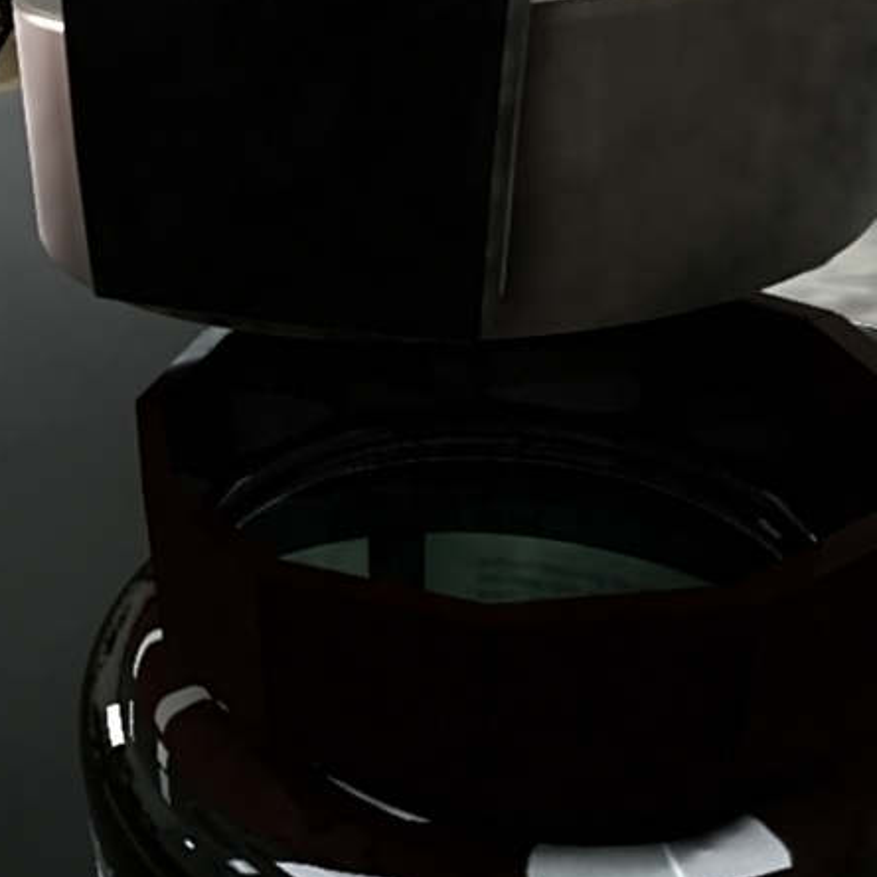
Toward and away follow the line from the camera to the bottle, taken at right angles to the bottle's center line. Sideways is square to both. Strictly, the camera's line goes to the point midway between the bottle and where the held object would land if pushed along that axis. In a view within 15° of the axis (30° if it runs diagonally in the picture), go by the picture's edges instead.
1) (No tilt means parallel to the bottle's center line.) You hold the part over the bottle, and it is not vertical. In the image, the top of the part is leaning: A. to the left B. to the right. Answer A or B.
B
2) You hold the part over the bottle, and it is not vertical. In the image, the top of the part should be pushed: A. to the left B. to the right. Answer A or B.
A
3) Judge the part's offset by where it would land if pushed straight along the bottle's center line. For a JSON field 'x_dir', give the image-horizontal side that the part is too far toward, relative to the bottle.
left
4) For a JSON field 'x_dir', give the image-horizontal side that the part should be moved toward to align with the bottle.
right
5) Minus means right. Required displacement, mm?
-5.3 mm
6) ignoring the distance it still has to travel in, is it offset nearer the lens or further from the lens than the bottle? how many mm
further from the lens, 12.9 mm
